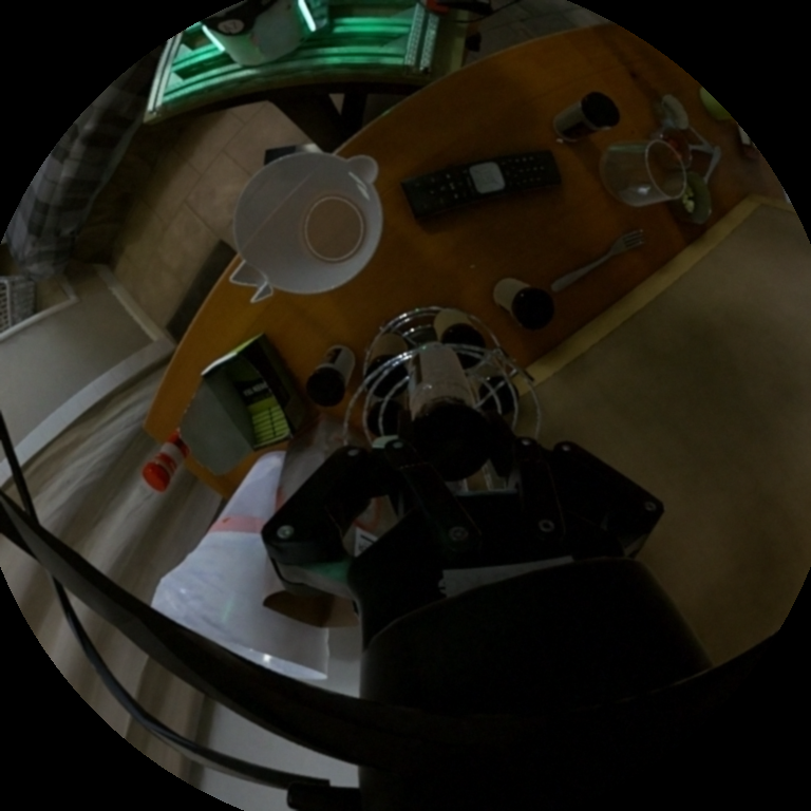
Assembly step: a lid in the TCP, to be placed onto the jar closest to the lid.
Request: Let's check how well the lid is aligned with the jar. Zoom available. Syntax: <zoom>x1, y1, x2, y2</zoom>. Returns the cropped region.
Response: <zoom>360, 310, 530, 480</zoom>
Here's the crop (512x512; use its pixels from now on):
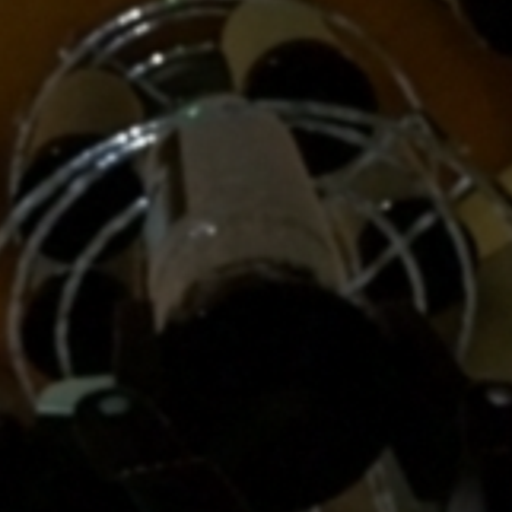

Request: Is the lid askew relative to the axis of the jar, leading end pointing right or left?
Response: left

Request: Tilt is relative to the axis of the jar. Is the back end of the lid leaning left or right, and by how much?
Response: Right, 3.3°

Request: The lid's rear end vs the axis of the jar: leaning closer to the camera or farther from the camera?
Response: closer

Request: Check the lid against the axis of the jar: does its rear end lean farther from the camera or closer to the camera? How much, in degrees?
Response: closer, 13.8°

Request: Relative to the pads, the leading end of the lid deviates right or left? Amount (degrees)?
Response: right, 0.9°
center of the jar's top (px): x=250, y=304
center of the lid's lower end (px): x=267, y=380
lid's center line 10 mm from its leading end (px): x=275, y=401
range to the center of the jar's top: 19.1 cm
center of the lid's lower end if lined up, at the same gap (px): x=265, y=378
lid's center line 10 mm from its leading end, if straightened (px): x=274, y=413
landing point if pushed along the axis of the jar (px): x=252, y=306
